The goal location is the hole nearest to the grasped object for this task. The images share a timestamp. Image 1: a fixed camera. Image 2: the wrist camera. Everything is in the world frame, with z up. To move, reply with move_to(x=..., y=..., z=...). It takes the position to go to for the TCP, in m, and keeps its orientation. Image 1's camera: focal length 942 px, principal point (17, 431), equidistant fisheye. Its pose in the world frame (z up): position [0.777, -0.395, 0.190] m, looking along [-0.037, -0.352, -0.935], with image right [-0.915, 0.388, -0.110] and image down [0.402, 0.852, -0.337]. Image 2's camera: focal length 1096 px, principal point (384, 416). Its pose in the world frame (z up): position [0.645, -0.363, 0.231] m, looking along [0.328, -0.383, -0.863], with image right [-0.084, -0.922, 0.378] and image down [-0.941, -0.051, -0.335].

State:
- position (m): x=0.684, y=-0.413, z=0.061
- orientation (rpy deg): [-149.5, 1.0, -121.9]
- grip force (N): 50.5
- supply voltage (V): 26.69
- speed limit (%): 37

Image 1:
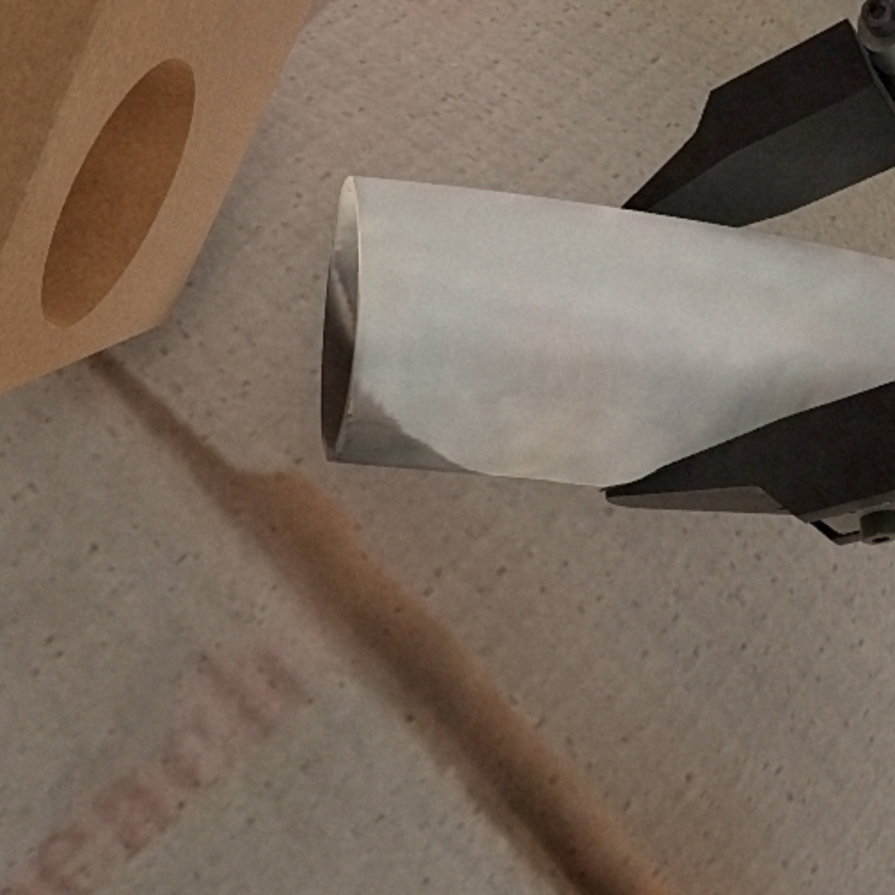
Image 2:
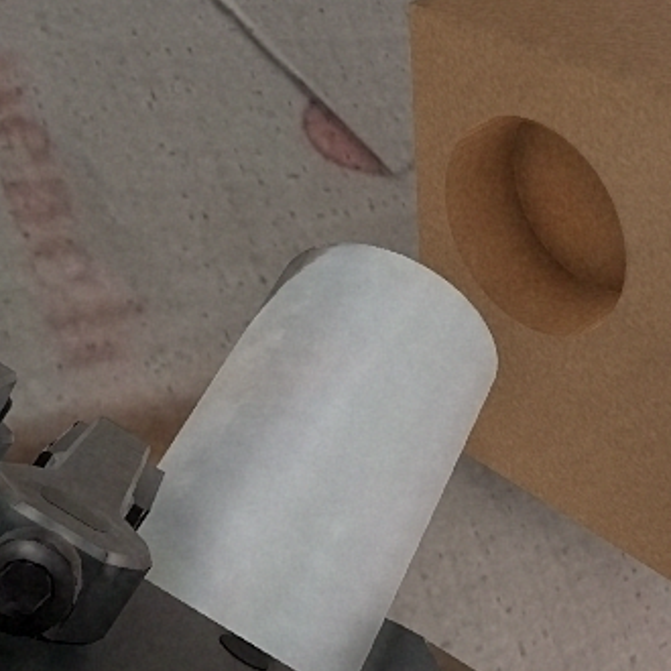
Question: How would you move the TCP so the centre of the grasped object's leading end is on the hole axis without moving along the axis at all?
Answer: move_to(x=0.685, y=-0.412, z=0.067)
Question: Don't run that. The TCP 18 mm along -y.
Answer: move_to(x=0.684, y=-0.431, z=0.061)
